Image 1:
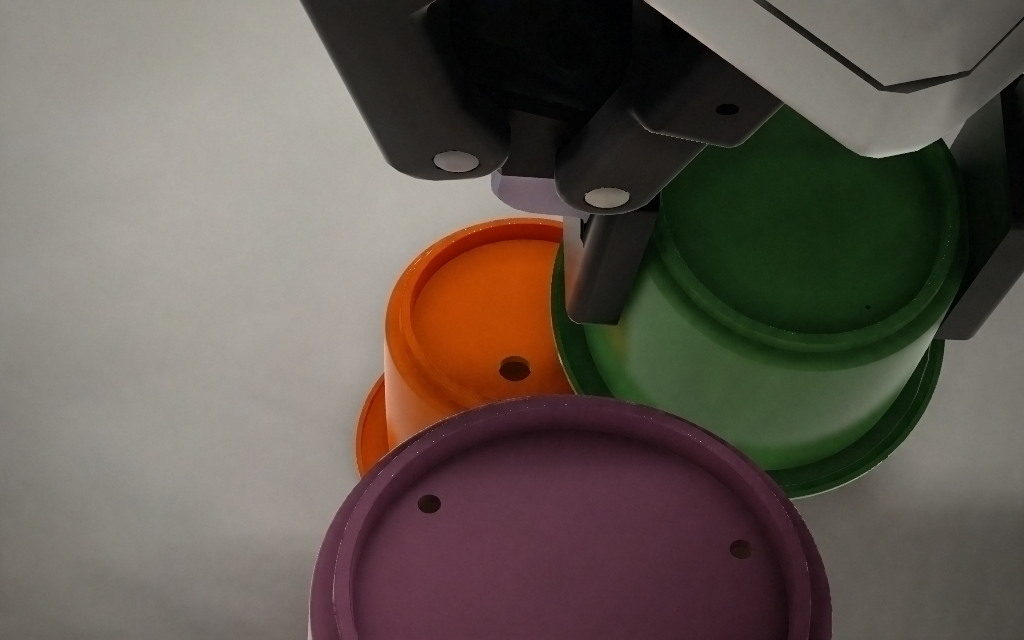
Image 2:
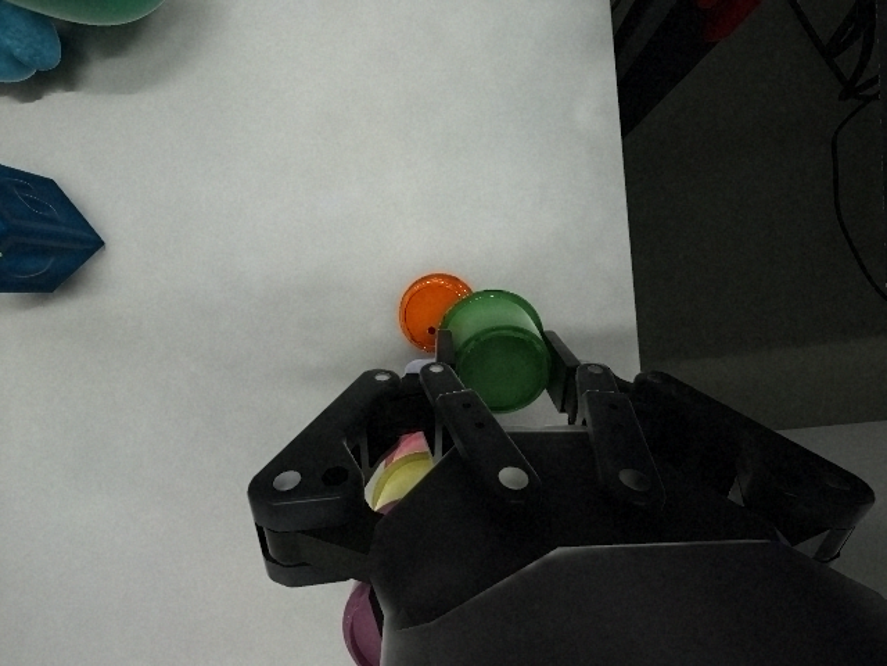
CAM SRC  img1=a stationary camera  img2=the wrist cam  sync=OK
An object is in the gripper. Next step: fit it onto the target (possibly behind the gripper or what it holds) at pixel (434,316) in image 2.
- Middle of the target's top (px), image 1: (527, 309)
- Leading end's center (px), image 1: (746, 315)
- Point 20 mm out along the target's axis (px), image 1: (530, 215)
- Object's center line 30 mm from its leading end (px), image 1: (794, 222)
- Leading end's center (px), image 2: (489, 339)
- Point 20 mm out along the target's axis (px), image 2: (431, 318)
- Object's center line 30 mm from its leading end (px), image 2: (499, 367)
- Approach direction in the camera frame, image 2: [0.06, -0.10, 0.99]
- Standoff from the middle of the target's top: 11.4 mm
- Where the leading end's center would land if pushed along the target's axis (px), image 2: (488, 337)
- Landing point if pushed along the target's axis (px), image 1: (738, 367)
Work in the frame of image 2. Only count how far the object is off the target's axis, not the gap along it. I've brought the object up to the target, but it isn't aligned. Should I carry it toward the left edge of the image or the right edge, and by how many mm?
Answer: The left edge, 29.4 mm
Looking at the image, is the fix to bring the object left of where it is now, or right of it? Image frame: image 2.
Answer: The fix is to bring it left.
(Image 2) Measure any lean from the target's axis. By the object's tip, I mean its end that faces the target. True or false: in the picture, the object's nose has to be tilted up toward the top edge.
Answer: False
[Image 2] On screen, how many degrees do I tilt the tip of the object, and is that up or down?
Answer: 17°, down
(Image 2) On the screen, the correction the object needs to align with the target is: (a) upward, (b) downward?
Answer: (a) upward
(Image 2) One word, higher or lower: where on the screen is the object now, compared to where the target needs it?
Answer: lower
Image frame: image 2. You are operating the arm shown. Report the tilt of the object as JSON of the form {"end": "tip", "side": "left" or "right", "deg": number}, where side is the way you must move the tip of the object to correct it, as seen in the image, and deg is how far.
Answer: {"end": "tip", "side": "right", "deg": 5}
